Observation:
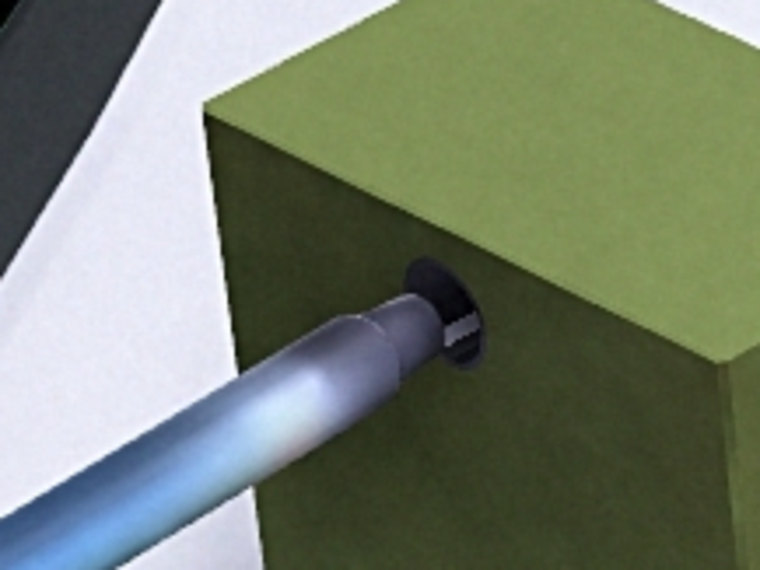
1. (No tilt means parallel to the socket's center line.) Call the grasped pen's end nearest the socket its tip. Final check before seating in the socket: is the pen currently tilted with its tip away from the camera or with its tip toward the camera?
It is tilted with its tip 7° away from the camera.
